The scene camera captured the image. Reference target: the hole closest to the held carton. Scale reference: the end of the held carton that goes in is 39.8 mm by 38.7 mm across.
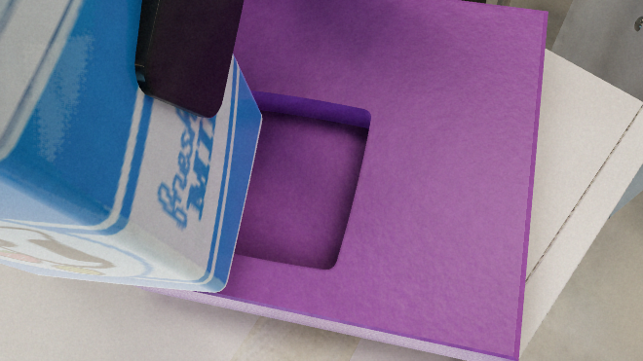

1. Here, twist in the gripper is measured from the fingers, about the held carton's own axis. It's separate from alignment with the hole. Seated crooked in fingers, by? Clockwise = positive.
-5°
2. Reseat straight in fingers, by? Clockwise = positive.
+5°
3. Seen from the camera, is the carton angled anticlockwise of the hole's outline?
Yes
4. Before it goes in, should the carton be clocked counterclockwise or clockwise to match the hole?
clockwise
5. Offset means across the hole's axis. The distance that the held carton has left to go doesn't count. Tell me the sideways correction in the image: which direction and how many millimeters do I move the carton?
Right, 19.2 mm
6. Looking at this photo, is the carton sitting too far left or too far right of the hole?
It's sitting too far left.
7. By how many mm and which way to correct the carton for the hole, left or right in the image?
19.2 mm right
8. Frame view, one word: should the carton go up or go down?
up
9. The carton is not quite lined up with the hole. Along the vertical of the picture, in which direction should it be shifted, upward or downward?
Upward
